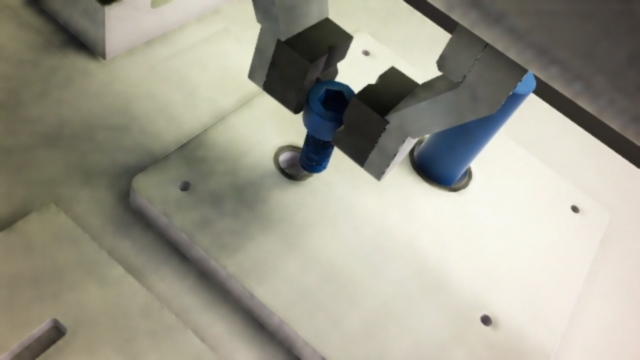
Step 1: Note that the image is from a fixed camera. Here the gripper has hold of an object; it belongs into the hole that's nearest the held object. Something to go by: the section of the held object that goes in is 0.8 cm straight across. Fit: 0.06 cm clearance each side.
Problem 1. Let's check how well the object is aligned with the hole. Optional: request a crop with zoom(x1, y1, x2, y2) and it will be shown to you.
zoom(220, 60, 400, 240)
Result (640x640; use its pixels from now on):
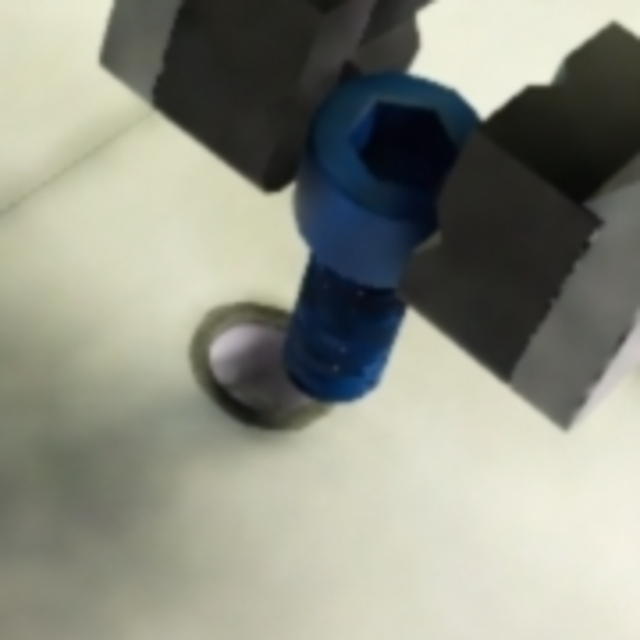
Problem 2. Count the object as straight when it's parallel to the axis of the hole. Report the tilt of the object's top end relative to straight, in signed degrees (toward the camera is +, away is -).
+9°
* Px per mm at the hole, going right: 12.4
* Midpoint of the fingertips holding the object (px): [379, 223]
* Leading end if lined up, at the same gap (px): [285, 321]
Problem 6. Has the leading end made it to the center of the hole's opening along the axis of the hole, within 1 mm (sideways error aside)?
No
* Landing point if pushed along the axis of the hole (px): [311, 406]
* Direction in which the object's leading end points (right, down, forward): [-0.18, 0.49, 0.85]
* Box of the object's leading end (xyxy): [280, 319, 382, 408]
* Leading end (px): [331, 363]
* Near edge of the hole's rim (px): [247, 405]
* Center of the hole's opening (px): [266, 364]
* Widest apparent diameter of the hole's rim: 116 px
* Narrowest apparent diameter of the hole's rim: 86 px
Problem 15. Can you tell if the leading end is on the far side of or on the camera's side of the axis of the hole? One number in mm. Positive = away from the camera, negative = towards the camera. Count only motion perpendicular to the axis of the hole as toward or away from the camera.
-2.1
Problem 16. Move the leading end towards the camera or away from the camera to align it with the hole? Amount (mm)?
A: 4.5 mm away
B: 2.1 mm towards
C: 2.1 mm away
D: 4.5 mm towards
C
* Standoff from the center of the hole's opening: 5.8 mm
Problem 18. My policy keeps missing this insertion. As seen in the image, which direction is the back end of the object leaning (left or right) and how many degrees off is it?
Left, 4 degrees
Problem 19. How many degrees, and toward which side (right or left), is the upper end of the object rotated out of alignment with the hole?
4° to the left
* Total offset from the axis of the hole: 5.1 mm
